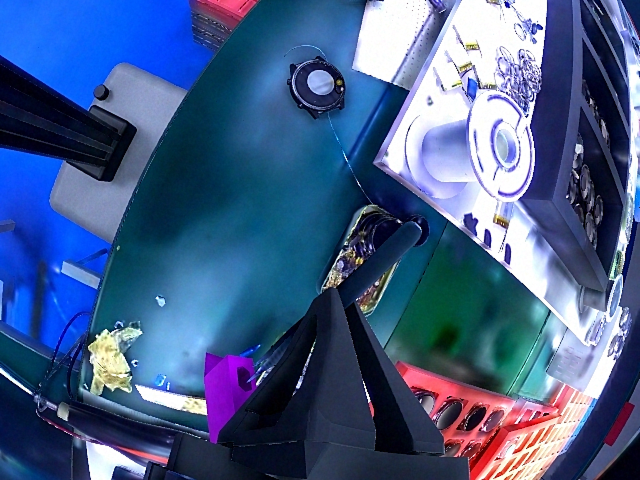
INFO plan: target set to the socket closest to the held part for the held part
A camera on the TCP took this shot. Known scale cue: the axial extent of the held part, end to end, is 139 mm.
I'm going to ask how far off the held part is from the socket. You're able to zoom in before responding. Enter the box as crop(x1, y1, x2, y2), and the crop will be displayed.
crop(190, 330, 290, 430)
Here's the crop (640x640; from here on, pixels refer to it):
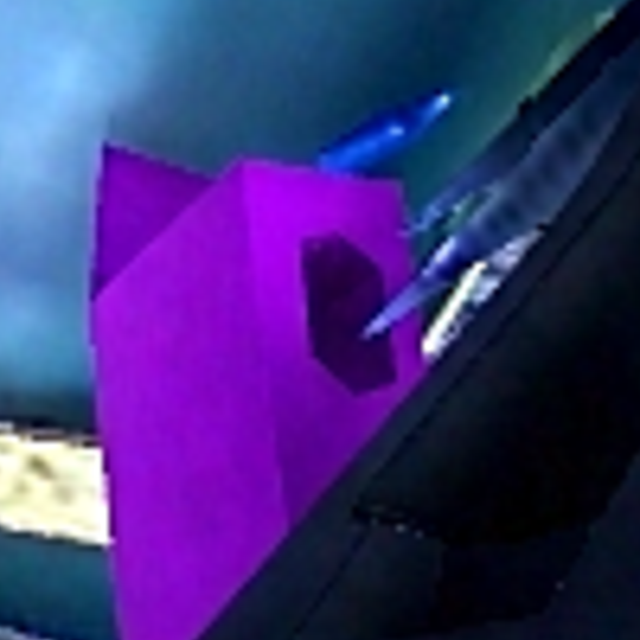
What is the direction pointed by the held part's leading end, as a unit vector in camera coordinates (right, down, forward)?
[-0.60, 0.66, 0.45]
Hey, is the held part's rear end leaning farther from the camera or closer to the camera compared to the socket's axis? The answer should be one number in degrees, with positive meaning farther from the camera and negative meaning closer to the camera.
-2.1
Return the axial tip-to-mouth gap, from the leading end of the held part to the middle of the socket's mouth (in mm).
5.6 mm
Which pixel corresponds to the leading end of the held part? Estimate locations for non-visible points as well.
x=383, y=284
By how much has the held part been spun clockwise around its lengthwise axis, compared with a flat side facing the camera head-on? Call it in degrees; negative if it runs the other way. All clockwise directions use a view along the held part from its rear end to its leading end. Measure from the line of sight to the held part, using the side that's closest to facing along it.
-24.2
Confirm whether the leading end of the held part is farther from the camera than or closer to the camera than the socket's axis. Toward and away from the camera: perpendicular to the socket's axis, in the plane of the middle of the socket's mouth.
farther
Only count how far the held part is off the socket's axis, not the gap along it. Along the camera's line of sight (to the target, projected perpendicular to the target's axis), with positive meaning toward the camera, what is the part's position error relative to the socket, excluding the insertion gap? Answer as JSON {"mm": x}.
{"mm": -1.8}
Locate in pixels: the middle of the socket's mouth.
x=347, y=312
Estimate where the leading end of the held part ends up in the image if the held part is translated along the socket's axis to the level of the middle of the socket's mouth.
x=358, y=304
